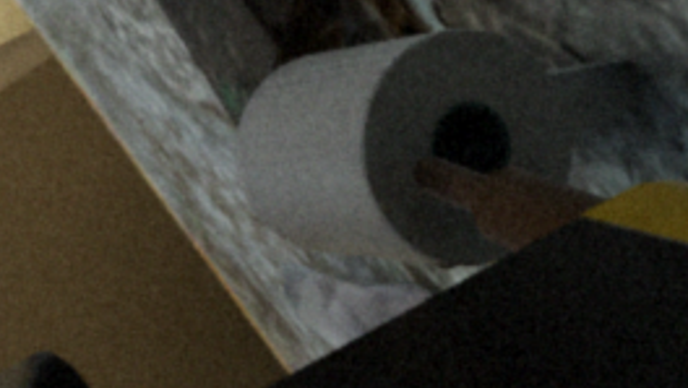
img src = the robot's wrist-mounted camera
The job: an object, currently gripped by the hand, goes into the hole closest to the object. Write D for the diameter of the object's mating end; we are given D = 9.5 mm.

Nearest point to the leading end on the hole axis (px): (474, 146)
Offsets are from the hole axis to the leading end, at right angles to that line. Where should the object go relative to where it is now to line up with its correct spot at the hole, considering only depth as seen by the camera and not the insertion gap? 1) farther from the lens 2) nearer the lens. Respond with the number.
1
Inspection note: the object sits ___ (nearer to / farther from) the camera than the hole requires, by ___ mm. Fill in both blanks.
Nearer to, 9.8 mm
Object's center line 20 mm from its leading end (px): (469, 189)
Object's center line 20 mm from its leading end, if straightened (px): (477, 166)
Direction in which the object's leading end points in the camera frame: [-0.43, -0.07, 0.90]
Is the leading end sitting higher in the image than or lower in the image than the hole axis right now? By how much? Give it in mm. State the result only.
2.7 mm lower
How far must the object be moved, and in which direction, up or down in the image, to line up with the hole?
2.7 mm up
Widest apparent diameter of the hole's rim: 80 px
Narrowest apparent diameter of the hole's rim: 71 px
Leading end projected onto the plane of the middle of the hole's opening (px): (409, 167)
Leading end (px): (411, 166)
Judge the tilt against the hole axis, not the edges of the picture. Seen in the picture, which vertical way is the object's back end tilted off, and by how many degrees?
Down, 9°
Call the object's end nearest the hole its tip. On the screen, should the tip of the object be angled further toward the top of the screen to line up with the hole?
No
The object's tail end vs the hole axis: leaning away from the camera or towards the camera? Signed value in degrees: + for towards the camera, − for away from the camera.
3
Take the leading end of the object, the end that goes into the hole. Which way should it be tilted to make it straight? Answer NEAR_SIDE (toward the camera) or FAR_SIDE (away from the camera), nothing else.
NEAR_SIDE
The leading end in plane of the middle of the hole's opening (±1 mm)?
Yes
